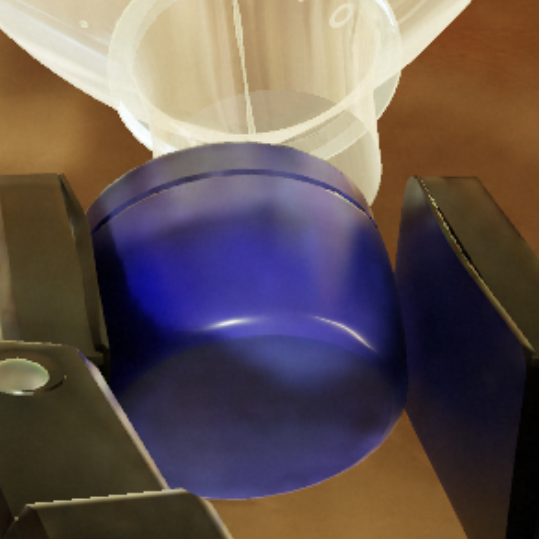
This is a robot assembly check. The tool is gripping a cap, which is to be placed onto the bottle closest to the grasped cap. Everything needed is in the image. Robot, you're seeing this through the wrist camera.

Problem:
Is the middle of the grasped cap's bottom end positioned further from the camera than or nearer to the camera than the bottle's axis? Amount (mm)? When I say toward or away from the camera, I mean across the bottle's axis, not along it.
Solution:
0.4 mm further

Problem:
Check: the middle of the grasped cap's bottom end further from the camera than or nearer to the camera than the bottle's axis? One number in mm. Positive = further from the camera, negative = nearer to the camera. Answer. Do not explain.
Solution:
0.4

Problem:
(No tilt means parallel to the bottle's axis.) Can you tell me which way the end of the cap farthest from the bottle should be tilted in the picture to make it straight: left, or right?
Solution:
Left

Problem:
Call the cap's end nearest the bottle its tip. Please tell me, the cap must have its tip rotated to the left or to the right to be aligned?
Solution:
To the right.

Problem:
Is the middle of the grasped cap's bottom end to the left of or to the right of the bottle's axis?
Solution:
Left

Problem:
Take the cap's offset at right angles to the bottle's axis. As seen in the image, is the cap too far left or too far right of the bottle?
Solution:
Too far left

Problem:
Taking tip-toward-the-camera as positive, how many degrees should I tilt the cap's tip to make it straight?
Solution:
-7 degrees

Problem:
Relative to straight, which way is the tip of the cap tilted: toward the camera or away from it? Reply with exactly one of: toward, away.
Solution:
toward

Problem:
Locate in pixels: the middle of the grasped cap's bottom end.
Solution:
(220,240)

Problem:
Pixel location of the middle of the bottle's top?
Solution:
(269,177)

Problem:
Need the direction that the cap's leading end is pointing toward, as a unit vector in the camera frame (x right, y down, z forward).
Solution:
[-0.01, -0.71, 0.70]

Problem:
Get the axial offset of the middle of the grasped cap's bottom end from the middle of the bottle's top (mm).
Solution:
8.1

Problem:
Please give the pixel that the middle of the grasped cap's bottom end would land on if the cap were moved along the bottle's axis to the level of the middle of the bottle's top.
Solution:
(214,186)

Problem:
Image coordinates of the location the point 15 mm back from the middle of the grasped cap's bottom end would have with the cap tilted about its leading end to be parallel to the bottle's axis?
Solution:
(231,350)
